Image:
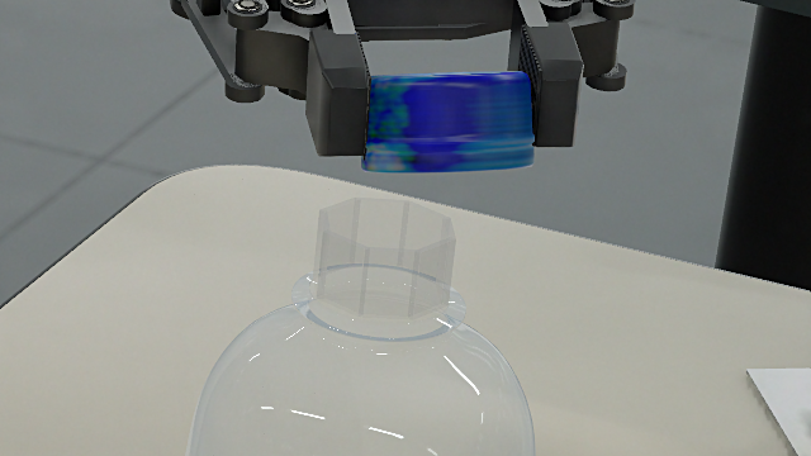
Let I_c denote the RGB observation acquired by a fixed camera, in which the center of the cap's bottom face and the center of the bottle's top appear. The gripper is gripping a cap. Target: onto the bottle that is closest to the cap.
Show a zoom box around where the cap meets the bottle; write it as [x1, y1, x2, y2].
[140, 0, 590, 450]
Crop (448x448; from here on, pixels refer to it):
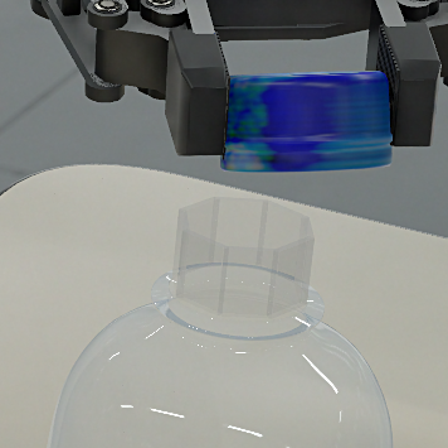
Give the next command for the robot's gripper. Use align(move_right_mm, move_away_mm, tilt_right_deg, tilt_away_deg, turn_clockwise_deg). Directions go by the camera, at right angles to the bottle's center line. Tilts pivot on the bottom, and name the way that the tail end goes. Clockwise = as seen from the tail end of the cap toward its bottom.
align(-9.9, 0.0, 8, -19, 0)
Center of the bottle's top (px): [246, 223]
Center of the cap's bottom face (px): [306, 167]
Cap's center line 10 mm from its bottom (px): [304, 112]
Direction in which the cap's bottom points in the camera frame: [0.03, 1.00, 0.07]
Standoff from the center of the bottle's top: 12.3 mm
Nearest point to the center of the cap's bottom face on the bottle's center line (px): [252, 161]
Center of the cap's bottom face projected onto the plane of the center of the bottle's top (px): [299, 229]
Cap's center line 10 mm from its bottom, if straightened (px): [312, 116]
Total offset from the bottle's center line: 9.9 mm
